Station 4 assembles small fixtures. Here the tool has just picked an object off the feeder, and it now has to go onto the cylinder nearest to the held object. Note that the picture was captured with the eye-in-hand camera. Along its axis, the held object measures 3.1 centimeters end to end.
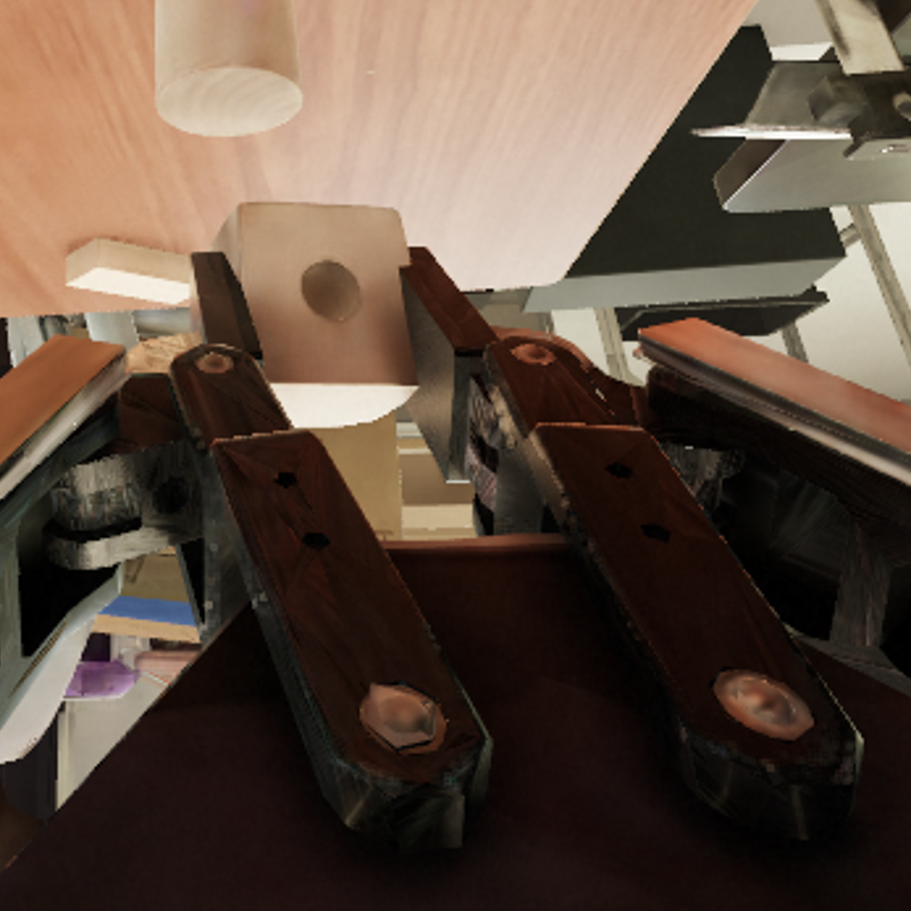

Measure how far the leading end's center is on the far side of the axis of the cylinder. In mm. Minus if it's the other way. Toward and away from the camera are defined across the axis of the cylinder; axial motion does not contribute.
-0.9
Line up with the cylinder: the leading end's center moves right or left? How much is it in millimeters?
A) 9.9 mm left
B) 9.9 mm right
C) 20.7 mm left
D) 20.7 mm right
A
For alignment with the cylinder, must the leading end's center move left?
yes
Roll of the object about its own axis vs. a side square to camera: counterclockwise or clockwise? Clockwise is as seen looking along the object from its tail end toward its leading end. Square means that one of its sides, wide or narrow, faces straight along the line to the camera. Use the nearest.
clockwise
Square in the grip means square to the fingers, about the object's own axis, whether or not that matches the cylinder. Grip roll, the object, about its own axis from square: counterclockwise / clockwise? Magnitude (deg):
clockwise, 9°
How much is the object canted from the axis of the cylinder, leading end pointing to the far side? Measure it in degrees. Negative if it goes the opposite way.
2
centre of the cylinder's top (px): (229, 105)
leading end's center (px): (293, 235)
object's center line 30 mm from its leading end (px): (313, 406)
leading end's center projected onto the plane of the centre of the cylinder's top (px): (280, 98)
